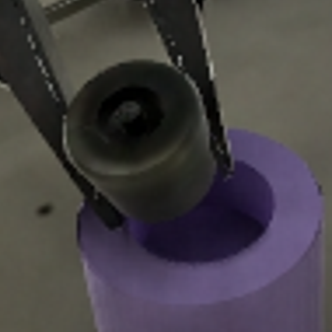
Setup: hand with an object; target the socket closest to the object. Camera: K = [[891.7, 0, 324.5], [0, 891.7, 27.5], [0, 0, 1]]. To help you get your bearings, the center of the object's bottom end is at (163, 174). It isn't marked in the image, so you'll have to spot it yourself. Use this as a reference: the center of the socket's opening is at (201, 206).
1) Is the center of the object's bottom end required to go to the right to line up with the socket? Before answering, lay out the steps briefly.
Lower end at (163, 174), socket at (201, 206)
Gap along the axis ≈ 3.1 mm
Pushed straight in, it lands at (165, 188)
Its miss has a component of 33.7 px to the left
Scale that way ≈ 6.35 px/mm
Offset = 33.7 / 6.35 = 5.3 mm
=> Yes

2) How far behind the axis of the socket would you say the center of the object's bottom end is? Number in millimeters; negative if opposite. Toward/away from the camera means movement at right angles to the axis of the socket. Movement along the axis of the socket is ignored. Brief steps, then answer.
Lower end at (163, 174), socket at (201, 206)
Gap along the axis ≈ 3.1 mm
Pushed straight in, it lands at (165, 188)
Its miss has a component of 23.0 px away from the viewer
Scale that way ≈ 4.46 px/mm
Offset = 23.0 / 4.46 = 5.2 mm
=> 5.2

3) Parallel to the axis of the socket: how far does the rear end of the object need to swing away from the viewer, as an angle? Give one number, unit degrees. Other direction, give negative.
18
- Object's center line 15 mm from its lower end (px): (137, 128)
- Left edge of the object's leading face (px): (109, 187)
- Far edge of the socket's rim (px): (194, 156)
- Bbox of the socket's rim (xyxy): [127, 156, 274, 263]
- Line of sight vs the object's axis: 31°
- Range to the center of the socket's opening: 14.5 cm
